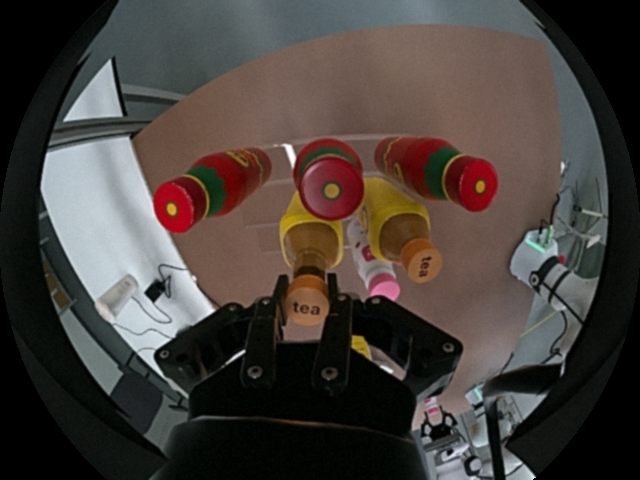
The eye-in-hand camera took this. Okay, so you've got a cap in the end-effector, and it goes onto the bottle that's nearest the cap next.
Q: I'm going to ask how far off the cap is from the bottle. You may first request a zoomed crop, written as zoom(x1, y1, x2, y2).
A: zoom(240, 240, 340, 340)
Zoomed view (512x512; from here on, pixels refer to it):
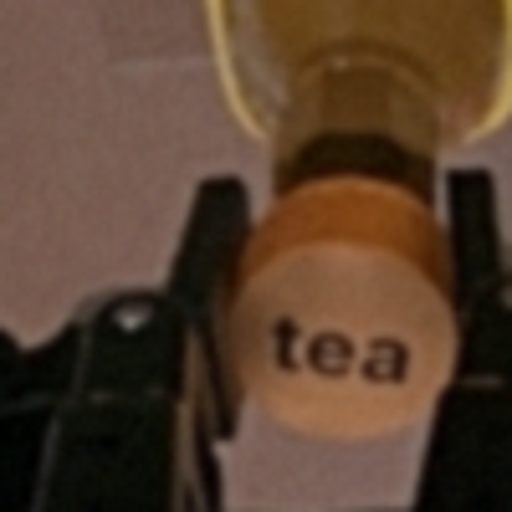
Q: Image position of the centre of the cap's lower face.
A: (351,269)
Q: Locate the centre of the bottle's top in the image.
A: (354,192)
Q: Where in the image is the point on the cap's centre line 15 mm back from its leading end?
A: (345,324)
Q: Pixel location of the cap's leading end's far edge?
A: (345,357)
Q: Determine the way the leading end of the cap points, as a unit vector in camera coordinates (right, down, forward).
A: [0.01, -0.28, 0.96]
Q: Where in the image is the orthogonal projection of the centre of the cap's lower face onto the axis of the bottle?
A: (352,222)
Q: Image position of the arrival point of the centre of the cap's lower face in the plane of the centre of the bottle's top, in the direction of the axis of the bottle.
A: (353,239)
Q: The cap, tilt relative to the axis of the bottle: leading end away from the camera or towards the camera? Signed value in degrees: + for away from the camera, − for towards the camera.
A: 10
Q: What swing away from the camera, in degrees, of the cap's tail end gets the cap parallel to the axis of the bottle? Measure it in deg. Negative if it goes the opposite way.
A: 10
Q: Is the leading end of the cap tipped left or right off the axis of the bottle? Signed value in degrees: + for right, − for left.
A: 1
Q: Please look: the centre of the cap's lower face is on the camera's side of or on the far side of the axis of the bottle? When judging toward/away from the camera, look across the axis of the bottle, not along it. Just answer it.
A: far side
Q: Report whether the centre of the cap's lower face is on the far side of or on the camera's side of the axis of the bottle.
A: far side
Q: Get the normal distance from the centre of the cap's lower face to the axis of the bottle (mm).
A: 8.7
